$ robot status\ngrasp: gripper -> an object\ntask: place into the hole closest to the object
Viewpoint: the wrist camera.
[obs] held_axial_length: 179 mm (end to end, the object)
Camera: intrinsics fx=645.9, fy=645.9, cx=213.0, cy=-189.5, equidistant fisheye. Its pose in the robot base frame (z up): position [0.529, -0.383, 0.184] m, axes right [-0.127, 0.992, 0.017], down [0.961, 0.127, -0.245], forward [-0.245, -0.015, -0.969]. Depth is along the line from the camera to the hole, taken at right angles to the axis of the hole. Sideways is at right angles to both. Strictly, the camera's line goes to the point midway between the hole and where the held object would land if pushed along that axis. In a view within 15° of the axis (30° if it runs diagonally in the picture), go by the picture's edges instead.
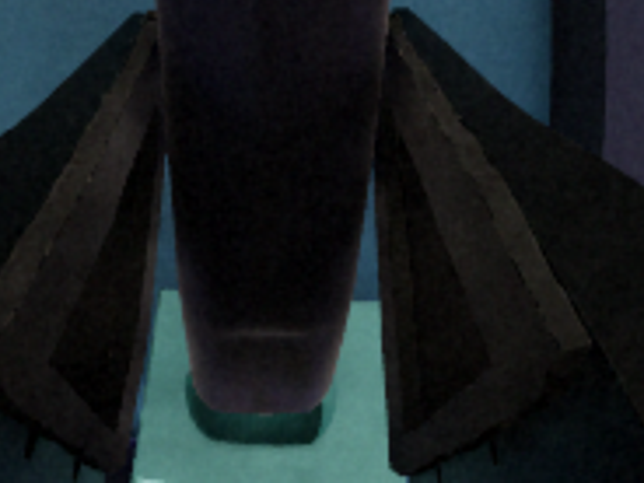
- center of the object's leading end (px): (262, 366)
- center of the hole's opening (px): (262, 389)
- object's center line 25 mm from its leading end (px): (265, 317)
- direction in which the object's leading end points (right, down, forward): [0.03, 0.97, 0.25]
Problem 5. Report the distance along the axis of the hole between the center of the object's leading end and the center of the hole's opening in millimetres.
Unclear from this far: probably 0 to 19 mm. A closer look would help.
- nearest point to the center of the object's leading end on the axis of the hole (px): (271, 375)
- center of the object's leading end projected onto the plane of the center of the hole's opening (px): (254, 380)
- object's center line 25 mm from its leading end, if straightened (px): (283, 325)
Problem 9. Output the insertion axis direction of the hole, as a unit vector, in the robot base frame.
[0.83, 0.00, -0.56]
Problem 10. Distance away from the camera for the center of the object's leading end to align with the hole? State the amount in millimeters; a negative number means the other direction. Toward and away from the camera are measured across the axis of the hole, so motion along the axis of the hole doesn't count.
-1
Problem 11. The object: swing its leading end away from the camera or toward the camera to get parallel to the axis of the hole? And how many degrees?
1 degree away
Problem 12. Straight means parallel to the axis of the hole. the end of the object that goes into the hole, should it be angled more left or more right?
left
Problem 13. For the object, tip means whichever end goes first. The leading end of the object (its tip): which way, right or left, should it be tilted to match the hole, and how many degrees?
Left, 10°
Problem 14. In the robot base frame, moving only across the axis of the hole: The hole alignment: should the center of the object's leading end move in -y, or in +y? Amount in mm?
2 mm +y
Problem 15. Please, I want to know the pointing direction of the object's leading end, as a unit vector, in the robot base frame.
[0.86, 0.15, -0.48]
